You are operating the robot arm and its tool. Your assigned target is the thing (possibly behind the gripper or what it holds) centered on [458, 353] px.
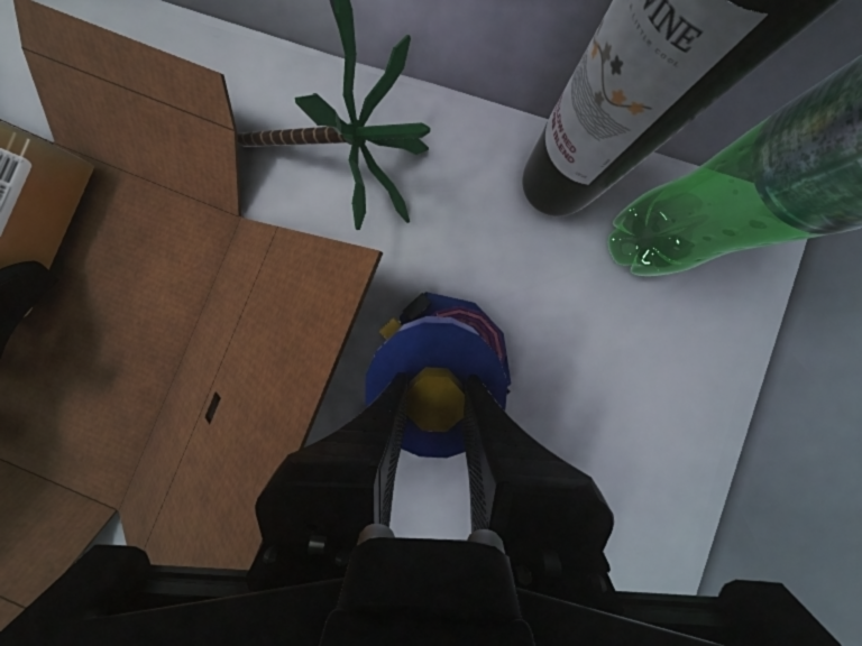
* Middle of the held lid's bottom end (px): (436, 374)
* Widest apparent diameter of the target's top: 96 px
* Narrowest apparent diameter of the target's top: 93 px
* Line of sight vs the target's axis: 7 deg
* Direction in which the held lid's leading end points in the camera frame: [0.03, -0.14, 0.99]
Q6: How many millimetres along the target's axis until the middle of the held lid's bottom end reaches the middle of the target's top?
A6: Can't tell exactly from nearly end-on: roughly 5 to 23 mm. A side view would help.
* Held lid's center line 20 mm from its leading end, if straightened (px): (436, 381)
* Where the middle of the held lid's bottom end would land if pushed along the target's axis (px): (436, 370)
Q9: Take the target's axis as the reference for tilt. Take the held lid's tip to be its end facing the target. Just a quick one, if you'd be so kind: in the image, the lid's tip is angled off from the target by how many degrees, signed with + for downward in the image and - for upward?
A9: -9°
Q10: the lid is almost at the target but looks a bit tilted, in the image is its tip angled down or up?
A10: its tip is angled up.
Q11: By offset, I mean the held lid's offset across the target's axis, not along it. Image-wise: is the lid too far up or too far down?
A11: Too far down
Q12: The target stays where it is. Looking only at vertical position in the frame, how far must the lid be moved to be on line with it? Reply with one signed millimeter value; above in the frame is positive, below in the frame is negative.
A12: +12 mm
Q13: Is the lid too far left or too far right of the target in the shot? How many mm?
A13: Left, 15 mm
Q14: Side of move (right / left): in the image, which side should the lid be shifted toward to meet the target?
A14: Right
